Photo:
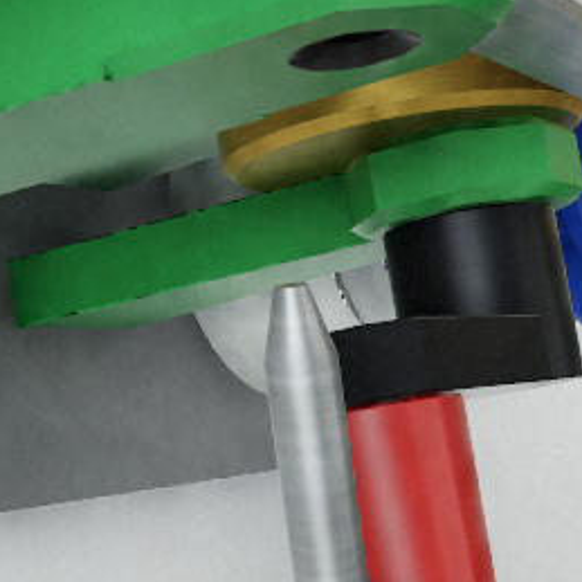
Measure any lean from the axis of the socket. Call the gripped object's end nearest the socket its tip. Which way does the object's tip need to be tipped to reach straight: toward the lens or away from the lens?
Away from the lens, by 15°.
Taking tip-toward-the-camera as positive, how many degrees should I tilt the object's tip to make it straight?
-15 degrees
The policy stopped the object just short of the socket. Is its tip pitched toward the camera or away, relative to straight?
Its tip is pitched toward the camera.
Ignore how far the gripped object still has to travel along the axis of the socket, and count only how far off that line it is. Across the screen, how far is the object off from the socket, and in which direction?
7.9 mm to the left
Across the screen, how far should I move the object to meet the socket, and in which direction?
7.9 mm to the right
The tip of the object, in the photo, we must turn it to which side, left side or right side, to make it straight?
left
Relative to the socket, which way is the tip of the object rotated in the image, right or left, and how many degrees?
Right, 2 degrees
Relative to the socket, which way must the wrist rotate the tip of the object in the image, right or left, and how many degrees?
Left, 2 degrees
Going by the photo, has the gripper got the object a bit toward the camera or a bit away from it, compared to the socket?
A bit away from the camera, 6.4 mm.
